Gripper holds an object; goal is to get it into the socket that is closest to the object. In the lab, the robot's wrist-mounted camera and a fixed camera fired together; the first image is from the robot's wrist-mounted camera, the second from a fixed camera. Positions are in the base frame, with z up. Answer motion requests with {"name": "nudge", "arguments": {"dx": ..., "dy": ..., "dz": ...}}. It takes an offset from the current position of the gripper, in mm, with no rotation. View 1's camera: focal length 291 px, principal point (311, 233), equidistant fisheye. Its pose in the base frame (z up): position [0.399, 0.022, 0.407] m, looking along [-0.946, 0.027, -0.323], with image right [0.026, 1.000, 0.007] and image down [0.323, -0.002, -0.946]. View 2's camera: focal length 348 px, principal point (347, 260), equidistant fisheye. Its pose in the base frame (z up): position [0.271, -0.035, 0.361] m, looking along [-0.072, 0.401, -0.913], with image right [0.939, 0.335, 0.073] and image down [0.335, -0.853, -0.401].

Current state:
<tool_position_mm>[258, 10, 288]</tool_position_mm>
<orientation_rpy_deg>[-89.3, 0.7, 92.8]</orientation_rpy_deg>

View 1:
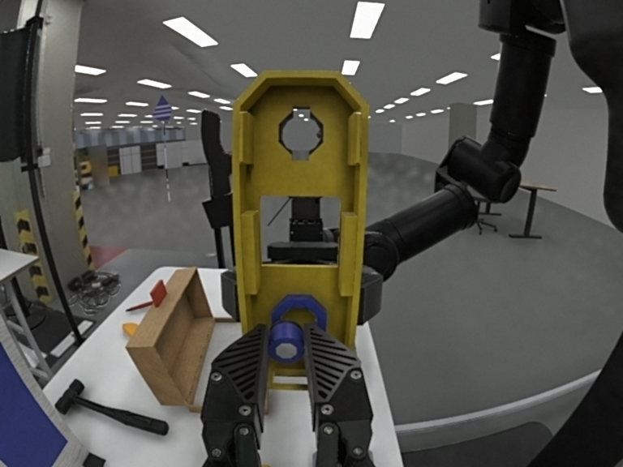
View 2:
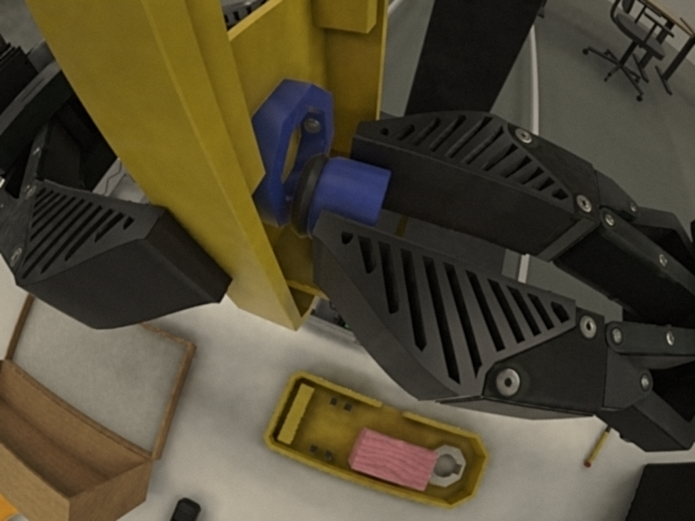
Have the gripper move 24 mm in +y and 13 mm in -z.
{"name": "nudge", "arguments": {"dx": 0, "dy": 24, "dz": -13}}
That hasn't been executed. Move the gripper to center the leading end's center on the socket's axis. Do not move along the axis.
{"name": "nudge", "arguments": {"dx": 0, "dy": 8, "dz": 4}}
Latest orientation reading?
[-89.3, 0.7, 92.8]
